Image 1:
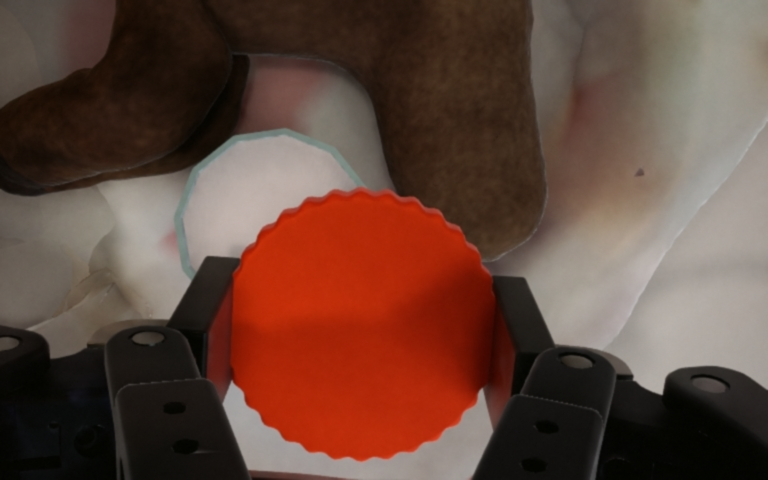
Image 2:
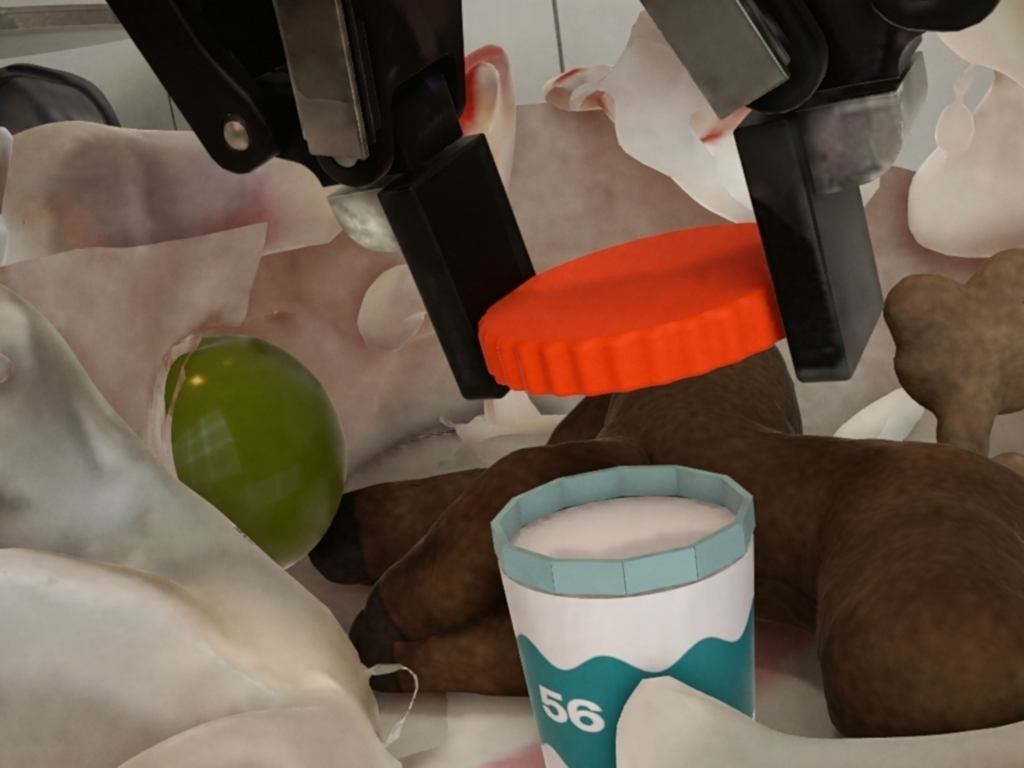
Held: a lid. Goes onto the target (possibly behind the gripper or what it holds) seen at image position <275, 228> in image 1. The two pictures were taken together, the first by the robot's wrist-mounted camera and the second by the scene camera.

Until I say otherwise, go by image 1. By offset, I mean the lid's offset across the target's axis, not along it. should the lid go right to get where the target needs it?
no
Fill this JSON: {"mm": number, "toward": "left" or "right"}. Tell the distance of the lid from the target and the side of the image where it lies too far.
{"mm": 17.0, "toward": "right"}
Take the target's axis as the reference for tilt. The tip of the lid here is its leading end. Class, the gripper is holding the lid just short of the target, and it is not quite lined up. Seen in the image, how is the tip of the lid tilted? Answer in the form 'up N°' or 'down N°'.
up 7°
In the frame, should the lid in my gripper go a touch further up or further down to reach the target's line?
up
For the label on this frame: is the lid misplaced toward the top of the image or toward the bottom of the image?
Bottom
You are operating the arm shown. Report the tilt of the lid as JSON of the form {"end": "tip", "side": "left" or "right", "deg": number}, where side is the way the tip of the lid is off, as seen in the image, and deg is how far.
{"end": "tip", "side": "right", "deg": 5}
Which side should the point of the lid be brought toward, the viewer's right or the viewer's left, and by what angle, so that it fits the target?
The viewer's left, 5°
